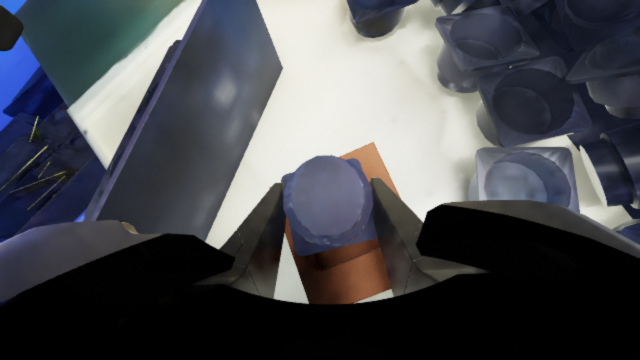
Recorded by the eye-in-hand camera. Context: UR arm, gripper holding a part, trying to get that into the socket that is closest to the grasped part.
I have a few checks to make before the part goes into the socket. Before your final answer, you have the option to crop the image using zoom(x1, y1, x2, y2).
zoom(210, 90, 420, 300)
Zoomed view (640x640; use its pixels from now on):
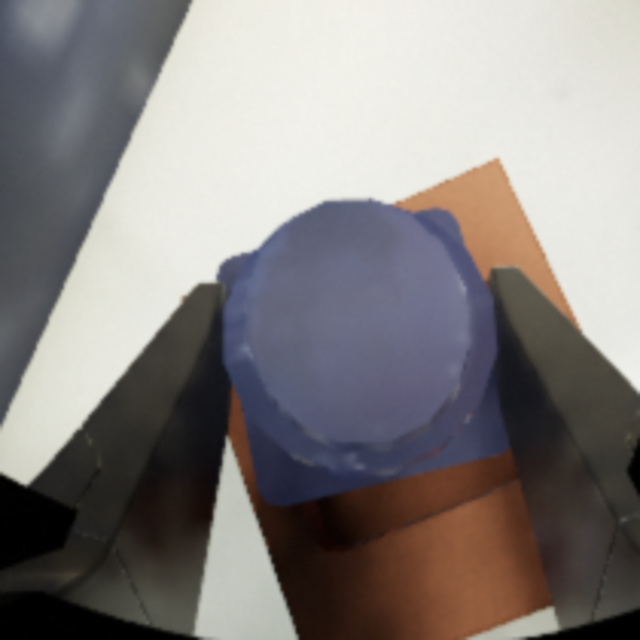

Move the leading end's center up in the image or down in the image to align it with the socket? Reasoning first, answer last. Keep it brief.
Leading end at [361, 352], socket at [391, 391]
Gap along the axis ≈ 6.0 mm
Pushed straight in, it lands at [367, 356]
Its miss has a component of 34.8 px up in the image
Scale that way ≈ 5.73 px/mm
Offset = 34.8 / 5.73 = 6.1 mm
Answer: Down

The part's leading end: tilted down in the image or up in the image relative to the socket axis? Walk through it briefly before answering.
Leading end at [361, 352]
20 mm back along its center line: [358, 329]
If it were straight, that would be at [340, 337]
The difference has a component of 8.0 px up in the image
At about 6.8 px/mm, that's 8.0 / 6.8 = 1.2 mm
Its tail end leans asin(1.2 / 20) = 3° that way, so its leading end points down in the image
Answer: Down

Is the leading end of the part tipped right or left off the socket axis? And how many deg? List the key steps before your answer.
Leading end at [361, 352]
20 mm back along its center line: [358, 329]
If it were straight, that would be at [340, 337]
The difference has a component of 17.4 px right
At about 6.76 px/mm, that's 17.4 / 6.76 = 2.6 mm
Its tail end leans asin(2.6 / 20) = 7° that way, so its leading end points left
Answer: Left, 7°

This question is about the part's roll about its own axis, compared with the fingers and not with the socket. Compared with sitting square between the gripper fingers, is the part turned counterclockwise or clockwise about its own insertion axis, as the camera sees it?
Counterclockwise

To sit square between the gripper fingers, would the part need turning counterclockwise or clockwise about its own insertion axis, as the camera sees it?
Clockwise

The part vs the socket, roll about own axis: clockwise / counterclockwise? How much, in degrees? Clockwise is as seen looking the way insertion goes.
Clockwise, 8°

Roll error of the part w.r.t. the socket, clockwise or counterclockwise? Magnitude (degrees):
Clockwise, 8°
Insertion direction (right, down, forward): [0.18, 0.20, 0.96]
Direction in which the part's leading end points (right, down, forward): [0.06, 0.26, 0.96]
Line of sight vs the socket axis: 8°
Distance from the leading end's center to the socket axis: 7.4 mm
